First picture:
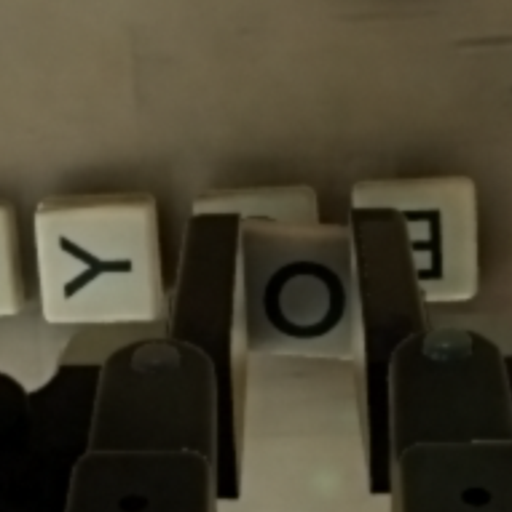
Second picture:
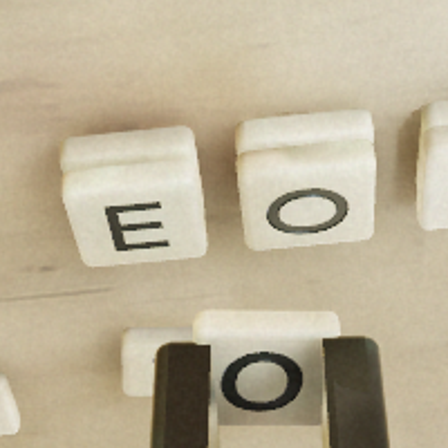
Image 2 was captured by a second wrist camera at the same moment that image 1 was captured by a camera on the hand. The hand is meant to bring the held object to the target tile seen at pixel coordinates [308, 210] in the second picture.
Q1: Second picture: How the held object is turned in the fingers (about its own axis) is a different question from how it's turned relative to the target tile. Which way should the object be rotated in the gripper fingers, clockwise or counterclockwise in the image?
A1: Counterclockwise
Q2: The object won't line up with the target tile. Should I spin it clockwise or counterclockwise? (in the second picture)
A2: Spin it 8.3° counterclockwise.
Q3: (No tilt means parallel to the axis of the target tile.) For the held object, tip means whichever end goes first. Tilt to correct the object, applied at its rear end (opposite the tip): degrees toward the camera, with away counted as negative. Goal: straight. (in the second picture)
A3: -13.6°
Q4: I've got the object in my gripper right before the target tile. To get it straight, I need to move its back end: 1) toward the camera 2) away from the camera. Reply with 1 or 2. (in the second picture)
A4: 2
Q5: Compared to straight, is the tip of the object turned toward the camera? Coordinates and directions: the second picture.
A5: No
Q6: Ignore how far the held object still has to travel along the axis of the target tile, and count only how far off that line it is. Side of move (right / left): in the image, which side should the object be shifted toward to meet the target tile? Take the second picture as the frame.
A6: Right
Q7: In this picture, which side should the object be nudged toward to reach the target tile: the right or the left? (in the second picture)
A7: It should be nudged toward the right.
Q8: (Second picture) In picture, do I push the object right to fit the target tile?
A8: Yes
